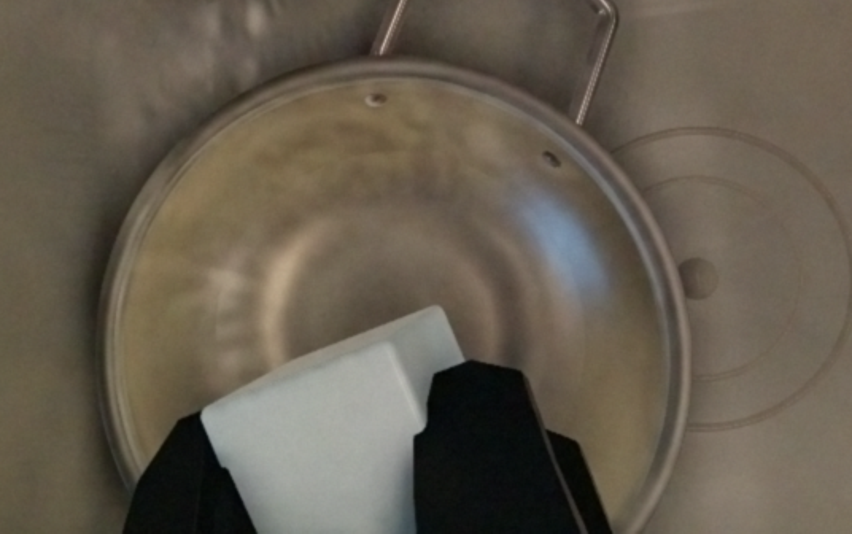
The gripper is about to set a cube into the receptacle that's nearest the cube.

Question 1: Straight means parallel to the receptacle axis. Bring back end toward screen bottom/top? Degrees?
Toward screen top, 5°
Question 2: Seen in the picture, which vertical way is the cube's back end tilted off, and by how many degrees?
Down, 5°
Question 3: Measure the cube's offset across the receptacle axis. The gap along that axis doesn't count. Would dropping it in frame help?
No
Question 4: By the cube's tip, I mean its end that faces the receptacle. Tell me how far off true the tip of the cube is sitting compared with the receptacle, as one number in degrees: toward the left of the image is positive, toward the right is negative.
-10°
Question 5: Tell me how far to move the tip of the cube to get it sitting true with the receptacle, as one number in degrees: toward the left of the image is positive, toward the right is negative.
10°
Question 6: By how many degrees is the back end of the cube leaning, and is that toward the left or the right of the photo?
10°, toward the left.
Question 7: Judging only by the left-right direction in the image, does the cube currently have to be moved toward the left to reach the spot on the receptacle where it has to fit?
Yes
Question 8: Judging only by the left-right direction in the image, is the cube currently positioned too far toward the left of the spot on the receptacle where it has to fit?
No
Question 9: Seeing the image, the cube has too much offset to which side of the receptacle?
The right
